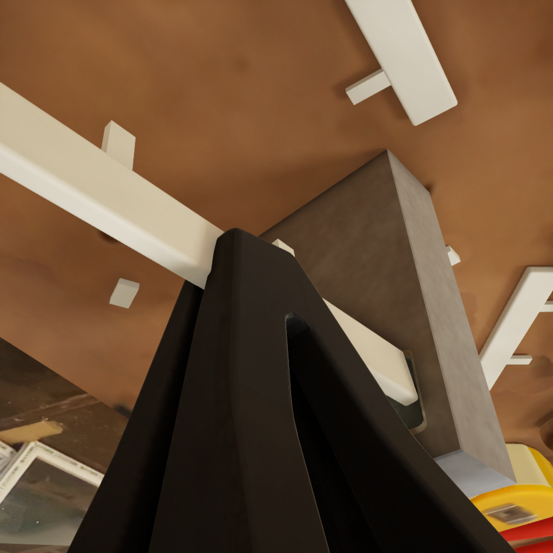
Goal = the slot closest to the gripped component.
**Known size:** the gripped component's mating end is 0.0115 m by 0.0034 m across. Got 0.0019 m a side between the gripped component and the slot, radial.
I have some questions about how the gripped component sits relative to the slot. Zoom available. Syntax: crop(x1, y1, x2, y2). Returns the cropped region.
crop(300, 270, 500, 470)
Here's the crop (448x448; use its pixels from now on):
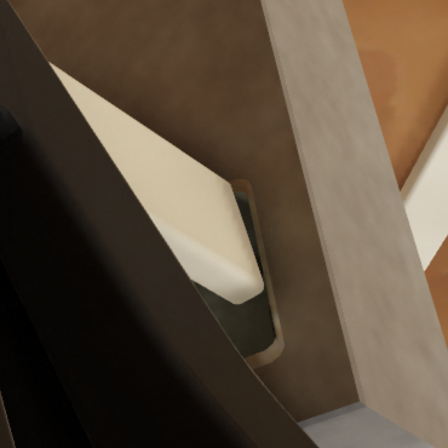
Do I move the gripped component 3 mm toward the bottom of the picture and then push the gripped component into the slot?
Not yet. Roll the gripped component 6° clockwise, as seen from its tail end. Then make that move, and push it straight in.
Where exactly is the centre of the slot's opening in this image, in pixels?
(226, 277)
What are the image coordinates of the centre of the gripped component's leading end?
(234, 243)
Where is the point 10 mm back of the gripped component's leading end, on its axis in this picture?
(167, 201)
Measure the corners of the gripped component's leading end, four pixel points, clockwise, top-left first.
(201, 199), (232, 180), (270, 292), (237, 310)
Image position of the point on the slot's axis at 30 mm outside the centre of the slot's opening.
(1, 133)
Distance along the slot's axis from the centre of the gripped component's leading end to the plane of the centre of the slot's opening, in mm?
1 mm
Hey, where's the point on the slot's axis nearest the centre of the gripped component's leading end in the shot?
(219, 273)
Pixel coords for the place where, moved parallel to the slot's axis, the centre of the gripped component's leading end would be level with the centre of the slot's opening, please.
(240, 247)
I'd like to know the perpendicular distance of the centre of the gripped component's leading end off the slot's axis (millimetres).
3 mm
